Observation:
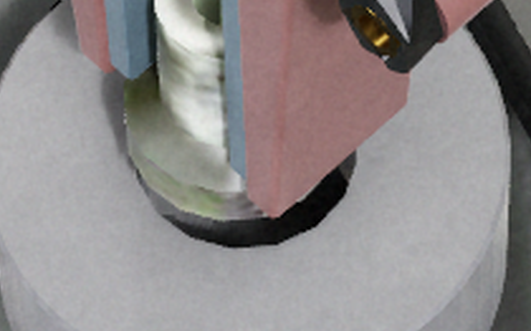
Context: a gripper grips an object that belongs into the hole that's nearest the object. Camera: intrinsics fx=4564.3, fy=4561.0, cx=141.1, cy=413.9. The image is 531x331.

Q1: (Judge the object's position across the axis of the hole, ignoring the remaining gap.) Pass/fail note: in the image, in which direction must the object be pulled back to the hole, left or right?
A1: Right

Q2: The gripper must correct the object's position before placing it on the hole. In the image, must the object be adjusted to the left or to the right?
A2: To the right

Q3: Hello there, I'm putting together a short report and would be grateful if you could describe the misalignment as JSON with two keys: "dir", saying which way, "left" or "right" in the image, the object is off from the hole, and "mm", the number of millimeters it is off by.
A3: {"dir": "left", "mm": 1.1}

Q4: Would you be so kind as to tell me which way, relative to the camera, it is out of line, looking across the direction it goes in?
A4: Toward the camera
